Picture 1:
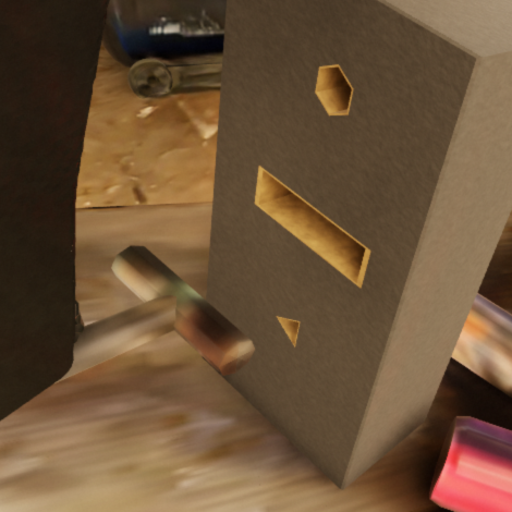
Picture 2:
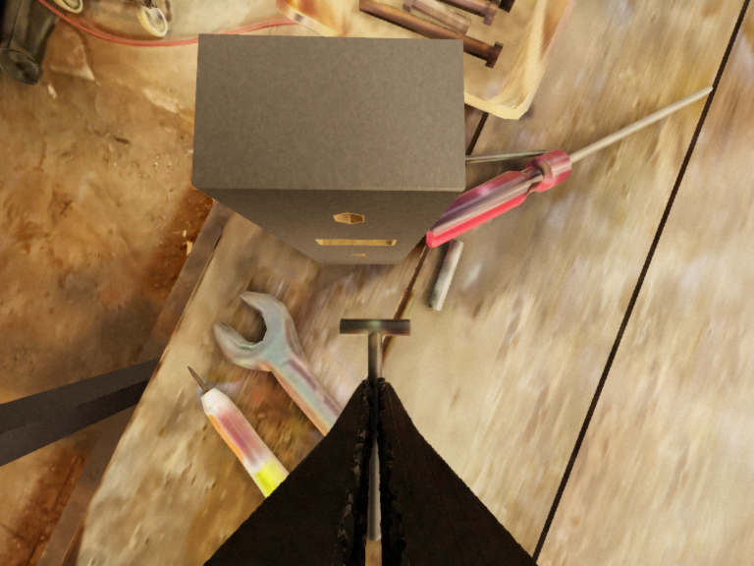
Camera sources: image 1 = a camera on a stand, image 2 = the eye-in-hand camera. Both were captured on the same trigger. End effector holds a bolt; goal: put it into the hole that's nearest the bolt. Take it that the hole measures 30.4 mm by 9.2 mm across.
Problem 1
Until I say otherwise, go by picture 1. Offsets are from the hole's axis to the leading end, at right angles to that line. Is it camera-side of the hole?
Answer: Yes.
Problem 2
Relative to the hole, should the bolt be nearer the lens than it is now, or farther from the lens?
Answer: Farther
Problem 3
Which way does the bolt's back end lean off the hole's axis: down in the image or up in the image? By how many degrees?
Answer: up, 1°
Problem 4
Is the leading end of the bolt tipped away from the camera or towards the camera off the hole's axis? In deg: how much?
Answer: away, 2°
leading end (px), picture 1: (199, 300)
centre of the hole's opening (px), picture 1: (309, 225)
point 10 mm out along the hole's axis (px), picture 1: (270, 241)
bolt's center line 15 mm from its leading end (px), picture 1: (112, 336)
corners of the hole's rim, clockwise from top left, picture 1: (263, 170), (365, 248), (356, 283), (258, 205)
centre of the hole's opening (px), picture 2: (356, 242)
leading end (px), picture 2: (375, 318)
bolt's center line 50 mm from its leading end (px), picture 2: (374, 448)
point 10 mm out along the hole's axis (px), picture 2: (356, 265)
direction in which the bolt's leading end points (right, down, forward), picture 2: [0.00, -1.00, 0.09]
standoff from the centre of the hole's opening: 31.9 mm
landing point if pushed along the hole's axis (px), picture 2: (375, 241)
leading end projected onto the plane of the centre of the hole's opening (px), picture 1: (338, 238)
